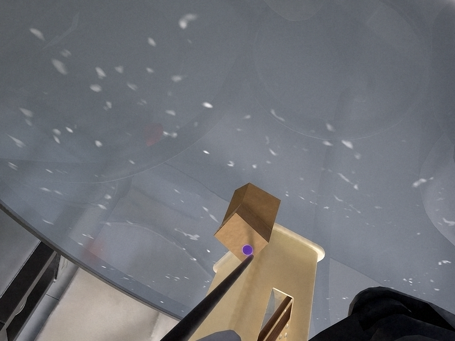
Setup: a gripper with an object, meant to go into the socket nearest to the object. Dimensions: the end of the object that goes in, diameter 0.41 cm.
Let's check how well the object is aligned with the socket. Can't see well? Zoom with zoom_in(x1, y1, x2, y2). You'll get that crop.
zoom_in(190, 200, 290, 300)
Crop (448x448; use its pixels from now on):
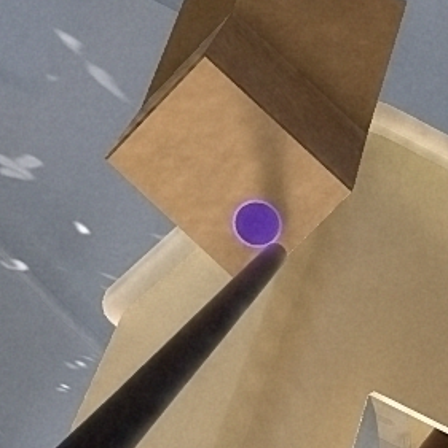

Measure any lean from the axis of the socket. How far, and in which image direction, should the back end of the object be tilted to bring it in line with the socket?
7° to the right

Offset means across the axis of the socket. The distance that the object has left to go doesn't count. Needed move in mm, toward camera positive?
2.2 mm

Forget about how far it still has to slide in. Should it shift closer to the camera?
Yes

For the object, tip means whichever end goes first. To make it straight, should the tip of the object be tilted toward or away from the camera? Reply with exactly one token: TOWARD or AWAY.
TOWARD
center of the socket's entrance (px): (257, 223)
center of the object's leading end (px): (276, 253)
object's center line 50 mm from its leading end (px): (187, 350)
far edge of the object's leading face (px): (272, 264)
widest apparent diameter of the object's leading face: 25 px
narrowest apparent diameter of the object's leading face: 23 px
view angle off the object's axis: 19°
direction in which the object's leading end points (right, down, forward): [0.28, -0.03, 0.96]
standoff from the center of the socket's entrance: 2.7 mm
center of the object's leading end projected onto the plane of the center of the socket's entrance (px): (278, 247)
